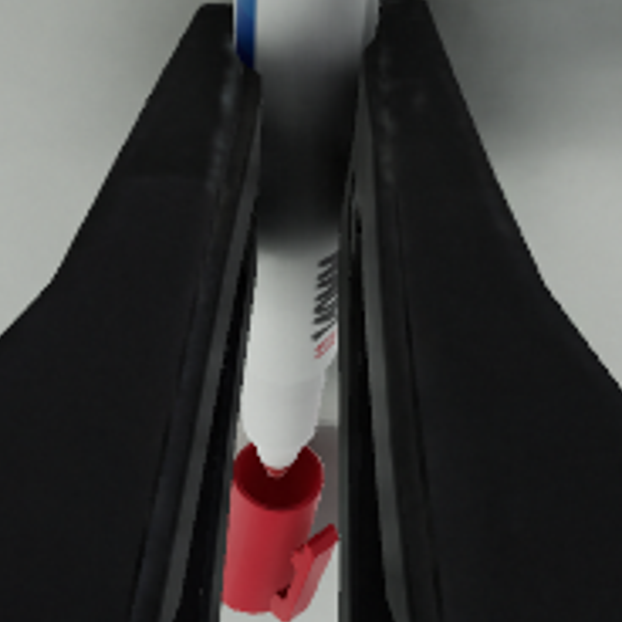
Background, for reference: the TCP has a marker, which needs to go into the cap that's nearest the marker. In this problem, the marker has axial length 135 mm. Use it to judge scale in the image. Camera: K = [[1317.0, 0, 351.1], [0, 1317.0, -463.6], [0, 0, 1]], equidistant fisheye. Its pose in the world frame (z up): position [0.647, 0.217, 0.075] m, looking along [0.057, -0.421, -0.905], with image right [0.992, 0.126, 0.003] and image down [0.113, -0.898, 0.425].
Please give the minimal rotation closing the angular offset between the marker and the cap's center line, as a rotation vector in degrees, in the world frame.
[-2, 0, -4]
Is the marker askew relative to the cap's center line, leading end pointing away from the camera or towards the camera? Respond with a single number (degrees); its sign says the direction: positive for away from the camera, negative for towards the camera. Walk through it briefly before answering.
If it were straight, the marker would be seen about 25° from end-on
It's seen about 23° from end-on
Its back end leans 25 - 23 = 2° towards the camera, so its leading end points away from the camera
So: 2
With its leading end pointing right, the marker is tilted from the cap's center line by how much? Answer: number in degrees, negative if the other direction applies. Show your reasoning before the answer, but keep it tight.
Leading end at (276, 472)
50 mm back along its center line: (288, 265)
If it were straight, that would be at (327, 253)
The difference has a component of 34.8 px left
At about 11.27 px/mm, that's 34.8 / 11.27 = 3.1 mm
Its back end leans asin(3.1 / 50) = 4° that way, so its leading end points right
So: 4
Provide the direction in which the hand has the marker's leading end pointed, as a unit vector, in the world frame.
[0.06, -1.00, -0.03]
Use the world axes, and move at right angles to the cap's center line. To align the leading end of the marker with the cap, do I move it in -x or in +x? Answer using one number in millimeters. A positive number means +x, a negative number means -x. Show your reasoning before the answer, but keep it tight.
Move right ≈ 0.2 mm, along [0.99, 0.00, 0.17]
Move away from the camera ≈ 0.4 mm, along [0.17, -0.01, -0.99]
x: 0.2 × 0.99 + 0.4 × 0.17 = 0.3 mm
So: 0.3
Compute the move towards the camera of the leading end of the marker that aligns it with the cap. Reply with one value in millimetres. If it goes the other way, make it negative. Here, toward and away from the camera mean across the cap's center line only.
-0.4
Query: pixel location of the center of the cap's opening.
(278, 473)
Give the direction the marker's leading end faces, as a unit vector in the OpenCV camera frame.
[-0.06, 0.89, 0.45]
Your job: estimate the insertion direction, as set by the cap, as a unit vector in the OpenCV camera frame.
[-0.13, 0.90, 0.41]
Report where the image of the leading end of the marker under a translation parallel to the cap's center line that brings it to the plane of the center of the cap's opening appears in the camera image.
(275, 475)
